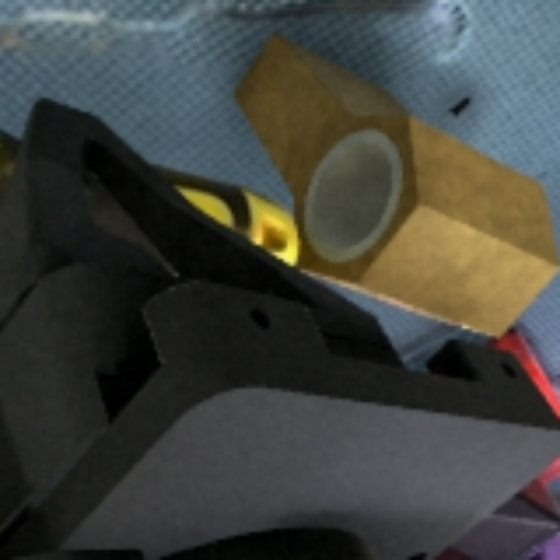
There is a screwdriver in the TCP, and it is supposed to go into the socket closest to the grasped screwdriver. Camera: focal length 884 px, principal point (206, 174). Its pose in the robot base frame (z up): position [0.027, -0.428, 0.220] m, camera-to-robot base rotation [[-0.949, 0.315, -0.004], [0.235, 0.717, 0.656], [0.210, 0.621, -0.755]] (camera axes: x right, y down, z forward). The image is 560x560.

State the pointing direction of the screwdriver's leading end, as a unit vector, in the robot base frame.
[-0.67, 0.73, -0.13]
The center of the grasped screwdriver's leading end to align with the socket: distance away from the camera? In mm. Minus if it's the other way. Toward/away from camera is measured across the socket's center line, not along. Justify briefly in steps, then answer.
Leading end at (282, 250), socket at (350, 194)
Gap along the axis ≈ 2.8 mm
Pushed straight in, it lands at (290, 253)
Its miss has a component of 33.2 px further from the camera
Scale that way ≈ 2.55 px/mm
Offset = 33.2 / 2.55 = 13.0 mm
So: -13.0
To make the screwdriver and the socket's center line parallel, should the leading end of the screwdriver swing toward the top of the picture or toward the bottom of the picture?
Down
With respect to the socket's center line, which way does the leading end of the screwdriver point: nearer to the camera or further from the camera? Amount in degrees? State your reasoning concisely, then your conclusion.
If it were straight, the screwdriver would be seen about 54° from end-on
It's seen about 48° from end-on
Its back end leans 54 - 48 = 6° nearer to the camera, so its leading end points further from the camera
So: 6° further
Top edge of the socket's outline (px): (372, 141)
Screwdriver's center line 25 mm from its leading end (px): (202, 230)
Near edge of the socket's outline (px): (387, 207)
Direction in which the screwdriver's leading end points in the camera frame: [0.78, 0.23, 0.58]
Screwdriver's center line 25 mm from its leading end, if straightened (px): (199, 219)
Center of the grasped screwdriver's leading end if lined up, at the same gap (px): (341, 191)
